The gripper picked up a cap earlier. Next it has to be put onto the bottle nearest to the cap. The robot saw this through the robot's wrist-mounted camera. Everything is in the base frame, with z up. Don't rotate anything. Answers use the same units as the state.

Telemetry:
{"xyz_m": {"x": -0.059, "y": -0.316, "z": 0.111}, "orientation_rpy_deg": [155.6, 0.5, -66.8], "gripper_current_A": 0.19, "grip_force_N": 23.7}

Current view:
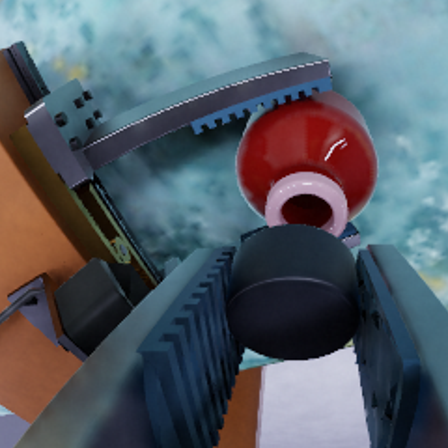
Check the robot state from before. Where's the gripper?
{"x": -0.059, "y": -0.316, "z": 0.111}
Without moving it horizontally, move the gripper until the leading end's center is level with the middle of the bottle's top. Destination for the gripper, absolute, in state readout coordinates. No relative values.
{"x": -0.059, "y": -0.316, "z": 0.087}
